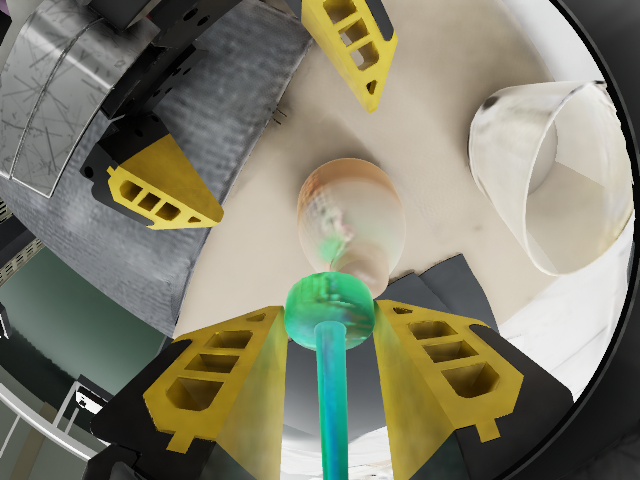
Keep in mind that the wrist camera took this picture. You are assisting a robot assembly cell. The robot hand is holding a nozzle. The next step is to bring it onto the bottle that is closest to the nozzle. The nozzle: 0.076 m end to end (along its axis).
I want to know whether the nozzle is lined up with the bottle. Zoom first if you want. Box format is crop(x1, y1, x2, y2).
crop(110, 150, 440, 480)
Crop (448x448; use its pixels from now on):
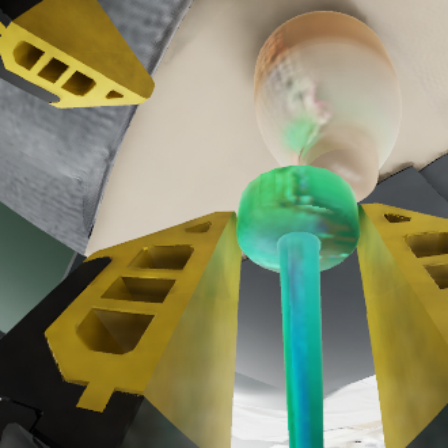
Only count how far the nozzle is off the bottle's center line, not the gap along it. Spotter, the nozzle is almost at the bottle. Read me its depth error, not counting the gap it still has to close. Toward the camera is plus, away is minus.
+7.8 mm
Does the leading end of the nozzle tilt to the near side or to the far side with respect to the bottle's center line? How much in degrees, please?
near side, 4°
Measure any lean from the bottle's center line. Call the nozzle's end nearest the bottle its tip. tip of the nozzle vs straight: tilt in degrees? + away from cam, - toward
-4°
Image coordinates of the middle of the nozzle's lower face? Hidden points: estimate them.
[297, 207]
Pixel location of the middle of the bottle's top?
[341, 179]
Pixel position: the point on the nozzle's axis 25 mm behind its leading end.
[299, 286]
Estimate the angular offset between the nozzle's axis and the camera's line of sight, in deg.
47°
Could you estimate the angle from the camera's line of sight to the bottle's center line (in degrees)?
40°
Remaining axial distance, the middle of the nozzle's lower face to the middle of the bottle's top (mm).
19.4 mm
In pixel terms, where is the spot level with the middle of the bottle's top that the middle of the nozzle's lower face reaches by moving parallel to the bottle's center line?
[297, 164]
